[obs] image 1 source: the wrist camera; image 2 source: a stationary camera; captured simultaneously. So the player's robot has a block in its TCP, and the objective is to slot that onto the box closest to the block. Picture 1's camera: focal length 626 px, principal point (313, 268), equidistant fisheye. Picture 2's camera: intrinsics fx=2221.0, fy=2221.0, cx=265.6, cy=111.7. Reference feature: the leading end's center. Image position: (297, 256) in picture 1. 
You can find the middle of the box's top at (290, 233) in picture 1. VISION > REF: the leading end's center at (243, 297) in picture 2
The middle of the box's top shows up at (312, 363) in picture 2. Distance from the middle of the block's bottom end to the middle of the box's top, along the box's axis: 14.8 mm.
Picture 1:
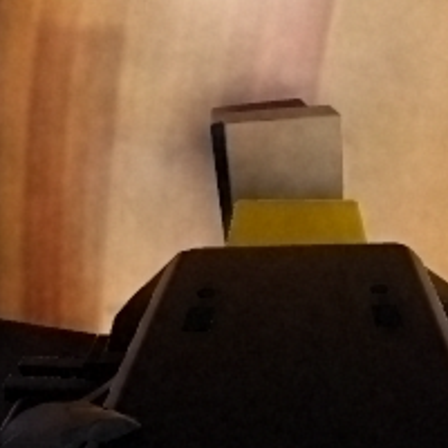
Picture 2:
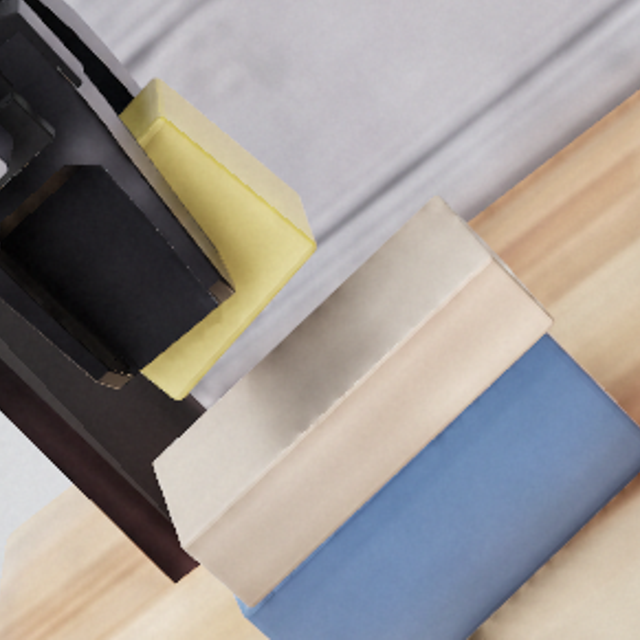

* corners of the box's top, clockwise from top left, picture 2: (149, 462), (435, 191), (491, 254), (179, 548)
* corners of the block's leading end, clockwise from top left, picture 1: (234, 198), (359, 198), (353, 308), (241, 309)
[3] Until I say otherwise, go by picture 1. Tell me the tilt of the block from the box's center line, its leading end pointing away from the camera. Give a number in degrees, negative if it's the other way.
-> -3.6
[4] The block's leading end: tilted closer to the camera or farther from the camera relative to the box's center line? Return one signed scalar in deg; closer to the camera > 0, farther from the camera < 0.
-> +3.6
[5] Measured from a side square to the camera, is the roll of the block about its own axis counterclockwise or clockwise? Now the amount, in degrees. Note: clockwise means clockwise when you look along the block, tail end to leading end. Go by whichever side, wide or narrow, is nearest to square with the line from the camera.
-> clockwise, 0.3°
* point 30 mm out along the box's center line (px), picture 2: (171, 227)
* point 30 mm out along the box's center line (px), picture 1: (307, 283)
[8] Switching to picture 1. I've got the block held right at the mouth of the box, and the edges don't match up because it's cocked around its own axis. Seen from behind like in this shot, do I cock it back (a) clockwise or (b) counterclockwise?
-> b
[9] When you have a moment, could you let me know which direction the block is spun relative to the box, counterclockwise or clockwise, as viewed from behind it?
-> Clockwise
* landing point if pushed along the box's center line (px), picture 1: (289, 234)
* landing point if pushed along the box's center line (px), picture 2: (311, 363)
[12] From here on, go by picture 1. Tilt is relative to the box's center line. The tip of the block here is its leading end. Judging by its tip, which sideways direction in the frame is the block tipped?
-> Right
